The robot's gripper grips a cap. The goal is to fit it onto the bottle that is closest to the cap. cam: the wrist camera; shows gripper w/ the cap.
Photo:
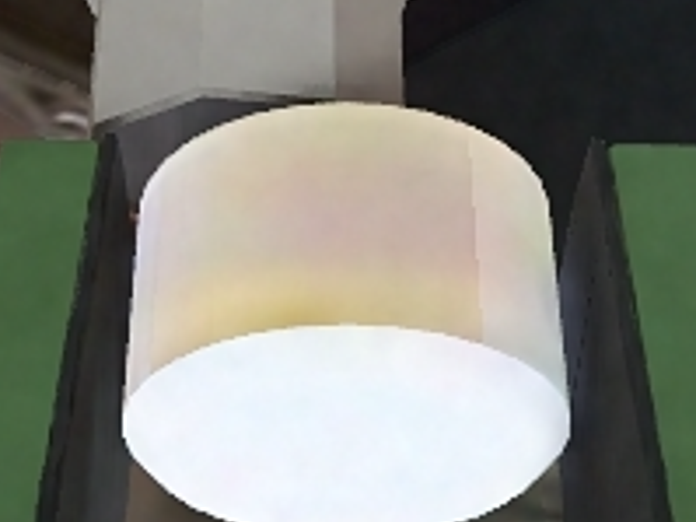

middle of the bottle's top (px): [240, 170]
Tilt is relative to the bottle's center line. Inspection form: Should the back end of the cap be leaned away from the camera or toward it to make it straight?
The back end should be leaned 6.3° away from the camera.
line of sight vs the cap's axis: 57.4°
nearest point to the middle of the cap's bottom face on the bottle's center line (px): [238, 232]
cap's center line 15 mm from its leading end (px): [345, 392]
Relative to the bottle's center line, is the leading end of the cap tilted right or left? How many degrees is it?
0.2° left
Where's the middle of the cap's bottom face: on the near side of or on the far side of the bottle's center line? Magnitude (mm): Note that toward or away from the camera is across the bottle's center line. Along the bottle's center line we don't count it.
1.9 mm to the near side
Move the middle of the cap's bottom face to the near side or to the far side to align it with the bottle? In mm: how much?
1.9 mm to the far side
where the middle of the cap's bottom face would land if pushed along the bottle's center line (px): [343, 161]
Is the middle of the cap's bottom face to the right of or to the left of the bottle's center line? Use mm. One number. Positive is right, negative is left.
8.5
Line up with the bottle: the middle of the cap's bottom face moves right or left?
left
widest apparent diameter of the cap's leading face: 408 px
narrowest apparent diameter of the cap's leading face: 223 px
